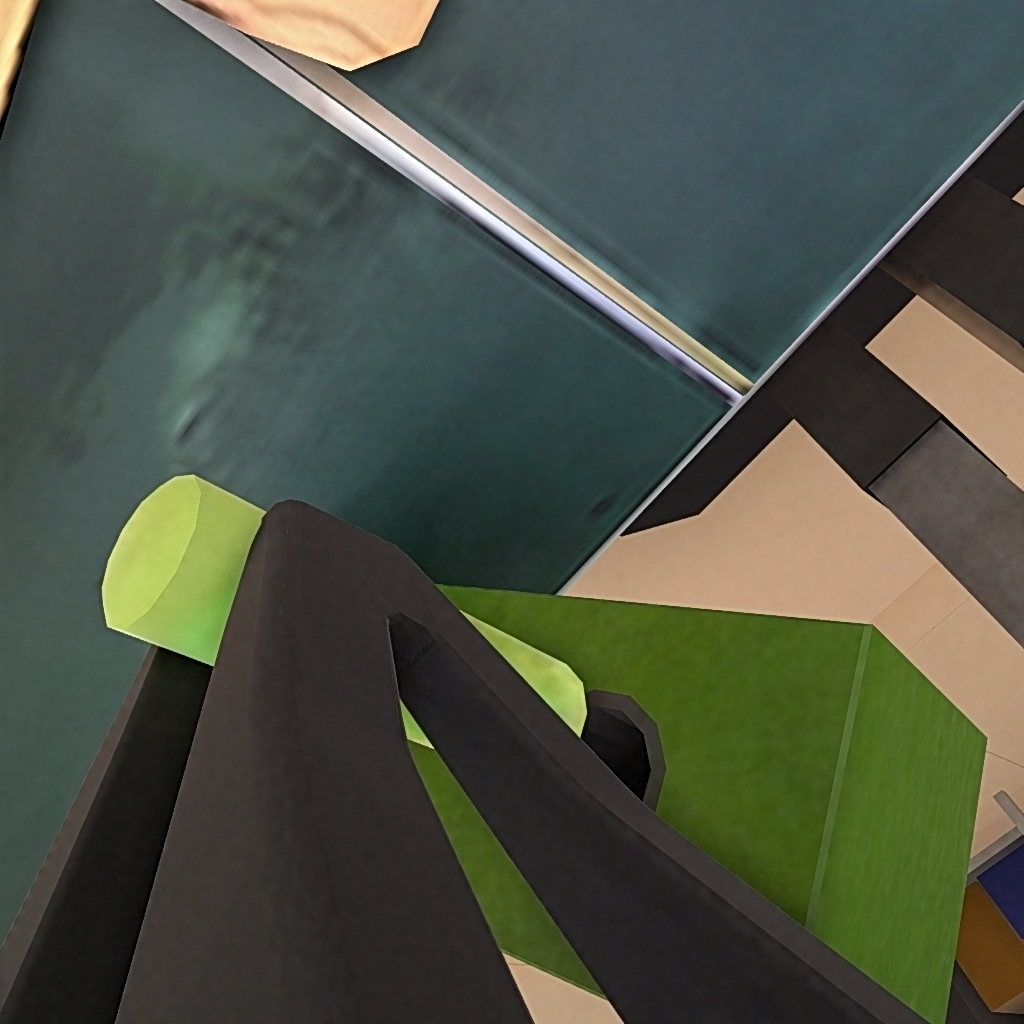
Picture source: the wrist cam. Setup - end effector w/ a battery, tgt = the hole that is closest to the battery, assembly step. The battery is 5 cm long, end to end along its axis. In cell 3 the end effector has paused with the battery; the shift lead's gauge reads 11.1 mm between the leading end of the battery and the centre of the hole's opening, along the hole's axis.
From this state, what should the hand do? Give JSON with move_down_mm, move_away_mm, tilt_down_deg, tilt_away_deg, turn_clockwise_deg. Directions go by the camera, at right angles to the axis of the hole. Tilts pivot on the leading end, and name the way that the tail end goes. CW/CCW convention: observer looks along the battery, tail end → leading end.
{"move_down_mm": 3.2, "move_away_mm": -0.1, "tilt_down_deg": -1, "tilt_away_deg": -5, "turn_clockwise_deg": 0}
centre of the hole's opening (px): (588,774)
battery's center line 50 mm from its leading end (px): (139,544)
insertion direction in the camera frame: [0.61, 0.43, 0.66]
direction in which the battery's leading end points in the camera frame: [0.67, 0.42, 0.60]
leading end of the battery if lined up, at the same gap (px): (533,749)
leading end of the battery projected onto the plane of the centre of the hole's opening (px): (598,749)
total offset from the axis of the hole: 3 mm
